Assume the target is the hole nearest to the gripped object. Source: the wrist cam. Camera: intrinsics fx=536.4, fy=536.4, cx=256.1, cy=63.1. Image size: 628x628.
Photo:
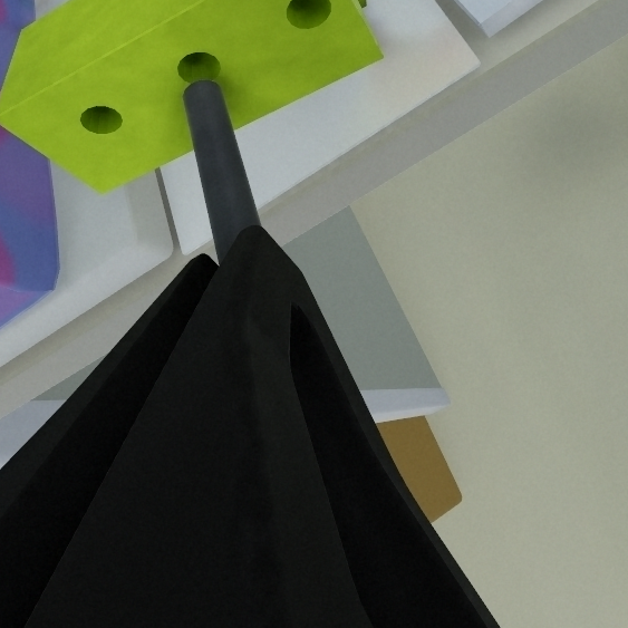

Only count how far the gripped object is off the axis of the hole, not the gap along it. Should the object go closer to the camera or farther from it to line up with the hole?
Closer

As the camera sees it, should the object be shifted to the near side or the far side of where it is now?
the near side

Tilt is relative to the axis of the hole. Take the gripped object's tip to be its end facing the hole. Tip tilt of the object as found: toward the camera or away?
As found, the tip is tilted 2° toward the camera.

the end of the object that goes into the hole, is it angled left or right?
left

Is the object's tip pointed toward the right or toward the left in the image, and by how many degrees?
Toward the left, 8°

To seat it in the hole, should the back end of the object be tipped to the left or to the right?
left
